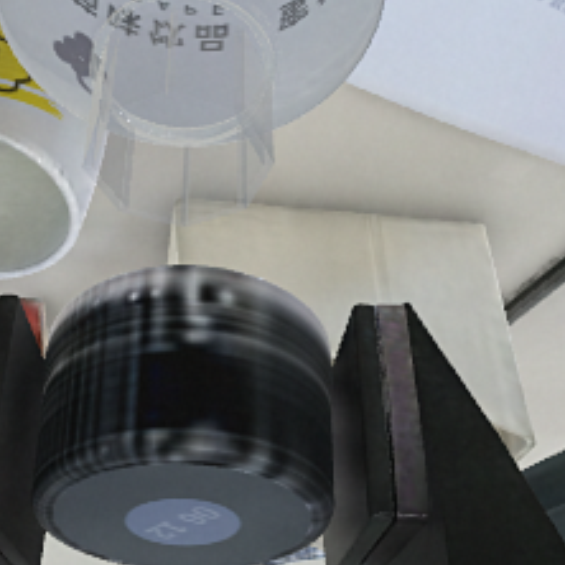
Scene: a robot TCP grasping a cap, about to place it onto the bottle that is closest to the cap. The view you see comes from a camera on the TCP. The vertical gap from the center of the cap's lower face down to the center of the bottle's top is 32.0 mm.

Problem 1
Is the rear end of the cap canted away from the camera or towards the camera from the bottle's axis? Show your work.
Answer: Leading end at x=188, y=355
20 mm back along its center line: x=182, y=520
If it were straight, that would be at x=182, y=527
The difference has a component of 5.4 px towards the camera
At about 3.25 px/mm, that's 5.4 / 3.25 = 1.7 mm
Its rear end leans asin(1.7 / 20) = 5° that way, so its leading end points away from the camera
Final answer: Towards
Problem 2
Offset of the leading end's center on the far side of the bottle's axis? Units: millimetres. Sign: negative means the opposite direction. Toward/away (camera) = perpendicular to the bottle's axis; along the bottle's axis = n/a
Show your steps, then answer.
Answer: Leading end at x=188, y=355, bottle at x=177, y=165
Gap along the axis ≈ 32.0 mm
Pushed straight on, it lands at x=196, y=150
Its miss has a component of 16.0 px towards the camera
Scale that way ≈ 5.24 px/mm
Offset = 16.0 / 5.24 = 3.1 mm
Final answer: -3.1
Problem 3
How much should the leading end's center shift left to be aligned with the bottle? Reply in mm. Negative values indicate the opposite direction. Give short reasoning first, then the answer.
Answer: Leading end at x=188, y=355, bottle at x=177, y=165
Gap along the axis ≈ 32.0 mm
Pushed straight on, it lands at x=196, y=150
Its miss has a component of 18.4 px right
Scale that way ≈ 7.34 px/mm
Offset = 18.4 / 7.34 = 2.5 mm
Final answer: 2.5
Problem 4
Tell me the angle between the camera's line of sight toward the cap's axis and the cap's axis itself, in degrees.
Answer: 55°
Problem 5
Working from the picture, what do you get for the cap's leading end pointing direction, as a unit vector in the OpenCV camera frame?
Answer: [0.02, -0.81, 0.59]
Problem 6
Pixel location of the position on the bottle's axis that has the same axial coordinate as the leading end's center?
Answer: x=166, y=367
